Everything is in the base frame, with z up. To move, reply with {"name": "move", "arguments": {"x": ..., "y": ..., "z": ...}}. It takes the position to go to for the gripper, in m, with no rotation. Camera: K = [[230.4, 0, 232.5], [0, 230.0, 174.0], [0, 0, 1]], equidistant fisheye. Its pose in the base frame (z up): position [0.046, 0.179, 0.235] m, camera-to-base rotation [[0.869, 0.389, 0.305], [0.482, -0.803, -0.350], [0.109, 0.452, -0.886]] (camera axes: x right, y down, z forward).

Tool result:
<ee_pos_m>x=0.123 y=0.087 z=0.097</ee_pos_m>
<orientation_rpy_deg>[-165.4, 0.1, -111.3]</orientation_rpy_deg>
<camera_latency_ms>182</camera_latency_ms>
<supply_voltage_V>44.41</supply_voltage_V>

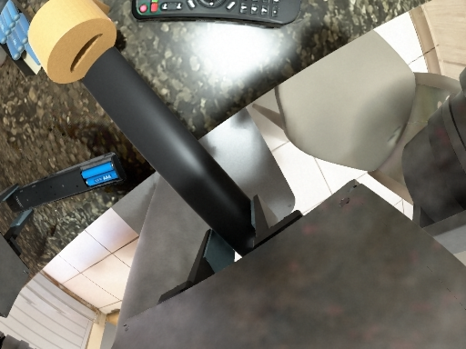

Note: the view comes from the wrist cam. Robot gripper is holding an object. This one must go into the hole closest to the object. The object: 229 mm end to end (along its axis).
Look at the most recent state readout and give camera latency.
182 ms
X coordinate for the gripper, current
0.123 m
